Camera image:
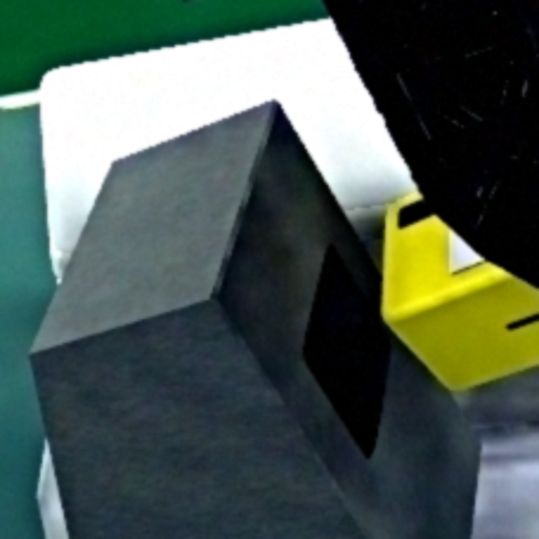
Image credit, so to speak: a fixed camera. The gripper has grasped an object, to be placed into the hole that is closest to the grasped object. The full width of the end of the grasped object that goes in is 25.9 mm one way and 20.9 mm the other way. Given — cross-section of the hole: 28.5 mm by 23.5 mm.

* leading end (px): [415, 299]
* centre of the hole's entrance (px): [349, 350]
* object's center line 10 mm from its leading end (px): [475, 276]
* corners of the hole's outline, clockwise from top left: [329, 237], [394, 345], [371, 467], [300, 354]
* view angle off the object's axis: 67.7 degrees
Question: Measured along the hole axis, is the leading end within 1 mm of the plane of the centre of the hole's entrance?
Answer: no
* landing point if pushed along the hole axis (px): [364, 313]
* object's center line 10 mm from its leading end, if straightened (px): [479, 282]
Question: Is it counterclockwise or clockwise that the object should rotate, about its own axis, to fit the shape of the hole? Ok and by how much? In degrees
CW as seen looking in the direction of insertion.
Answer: clockwise, 8.9 degrees
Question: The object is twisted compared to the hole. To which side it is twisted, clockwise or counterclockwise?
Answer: Counterclockwise
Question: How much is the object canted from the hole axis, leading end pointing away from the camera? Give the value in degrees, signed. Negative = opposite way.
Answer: 3.5
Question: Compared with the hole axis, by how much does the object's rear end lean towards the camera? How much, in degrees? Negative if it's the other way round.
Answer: 3.5
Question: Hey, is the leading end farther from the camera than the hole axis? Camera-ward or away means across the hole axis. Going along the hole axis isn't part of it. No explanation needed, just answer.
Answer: yes
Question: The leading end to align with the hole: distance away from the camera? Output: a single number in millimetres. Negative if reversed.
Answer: -9.8
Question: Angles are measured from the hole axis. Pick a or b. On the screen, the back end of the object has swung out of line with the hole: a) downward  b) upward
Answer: b
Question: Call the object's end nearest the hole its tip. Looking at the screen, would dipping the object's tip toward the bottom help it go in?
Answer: No
